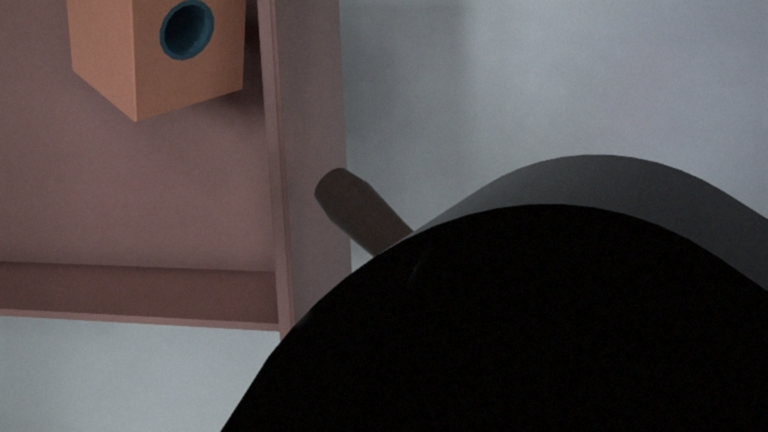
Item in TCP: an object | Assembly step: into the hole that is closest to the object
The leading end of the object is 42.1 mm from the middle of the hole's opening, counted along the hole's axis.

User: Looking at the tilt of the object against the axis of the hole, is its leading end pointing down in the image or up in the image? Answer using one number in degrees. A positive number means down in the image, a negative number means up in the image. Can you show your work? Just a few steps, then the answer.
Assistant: Leading end at [331, 185]
10 mm back along its center line: [372, 223]
If it were straight, that would be at [375, 217]
The difference has a component of 6.7 px down in the image
At about 6.67 px/mm, that's 6.7 / 6.67 = 1.0 mm
Its back end leans asin(1.0 / 10) = 6° that way, so its leading end points up in the image
Answer: -6
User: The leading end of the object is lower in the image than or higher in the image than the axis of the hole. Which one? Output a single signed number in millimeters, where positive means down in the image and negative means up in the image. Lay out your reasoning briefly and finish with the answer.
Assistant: Leading end at [331, 185], hole at [187, 30]
Gap along the axis ≈ 42.1 mm
Pushed straight in, it lands at [179, 72]
Its miss has a component of 39.0 px down in the image
Scale that way ≈ 5.59 px/mm
Offset = 39.0 / 5.59 = 7.0 mm
Answer: 7.0
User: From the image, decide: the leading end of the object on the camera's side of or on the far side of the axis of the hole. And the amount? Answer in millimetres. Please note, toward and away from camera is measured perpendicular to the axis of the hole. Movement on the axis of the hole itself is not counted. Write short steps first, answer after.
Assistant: Leading end at [331, 185], hole at [187, 30]
Gap along the axis ≈ 42.1 mm
Pushed straight in, it lands at [179, 72]
Its miss has a component of 17.7 px away from the camera
Scale that way ≈ 4.34 px/mm
Offset = 17.7 / 4.34 = 4.1 mm
Answer: far side, 4.1 mm
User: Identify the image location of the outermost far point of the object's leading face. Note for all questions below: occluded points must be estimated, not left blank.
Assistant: [342, 192]
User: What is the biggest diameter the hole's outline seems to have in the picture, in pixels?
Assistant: 54 px
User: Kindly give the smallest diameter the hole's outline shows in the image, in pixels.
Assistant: 42 px
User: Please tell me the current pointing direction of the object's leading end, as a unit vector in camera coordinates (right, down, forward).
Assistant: [-0.64, -0.59, 0.50]
